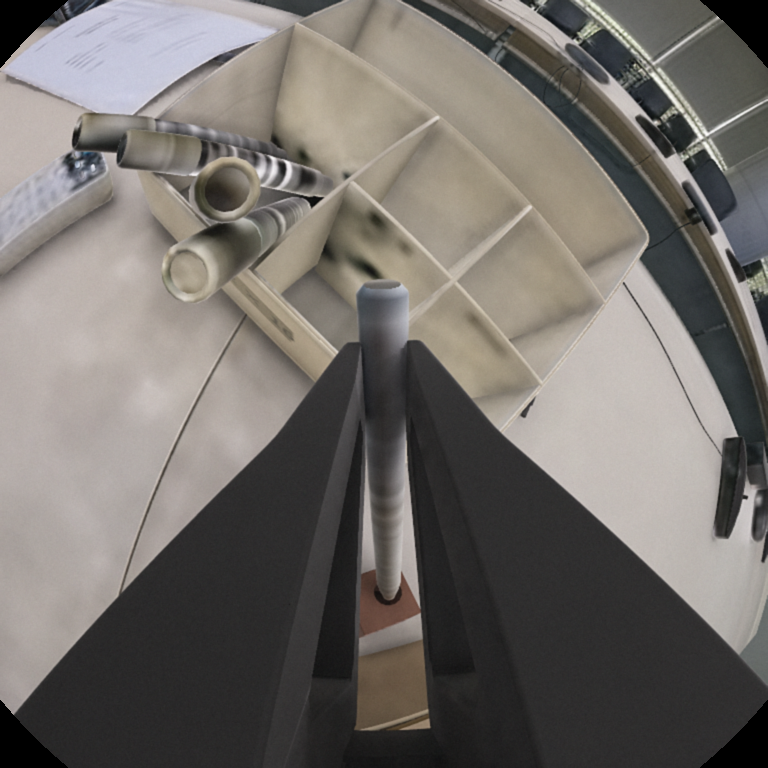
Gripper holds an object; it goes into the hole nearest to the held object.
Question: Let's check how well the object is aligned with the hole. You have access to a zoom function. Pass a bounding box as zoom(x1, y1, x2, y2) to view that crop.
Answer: zoom(340, 550, 440, 650)
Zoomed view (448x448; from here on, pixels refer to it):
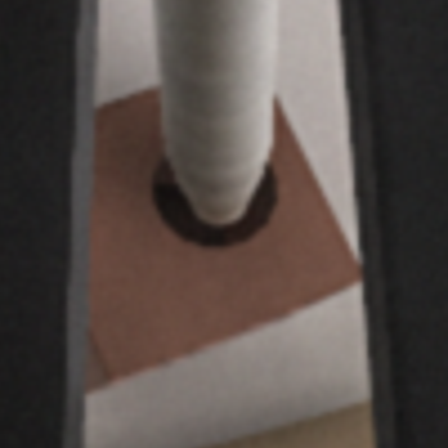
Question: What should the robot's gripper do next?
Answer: Swing the object's tail end 10.5° right and 11.2° toward the bottom of the picture, pivoting on its leading end. Move the object 1.9 mm toward the top of the picture. Then push it straight in.
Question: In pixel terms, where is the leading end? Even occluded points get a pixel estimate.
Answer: [219, 203]
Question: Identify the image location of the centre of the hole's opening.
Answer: [215, 188]
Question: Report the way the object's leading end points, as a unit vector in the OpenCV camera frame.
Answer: [0.02, 0.84, 0.54]
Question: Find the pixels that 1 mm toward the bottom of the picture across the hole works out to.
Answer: 9.1
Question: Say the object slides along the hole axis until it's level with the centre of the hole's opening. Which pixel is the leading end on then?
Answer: [216, 206]
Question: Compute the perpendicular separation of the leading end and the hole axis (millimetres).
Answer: 1.9 mm
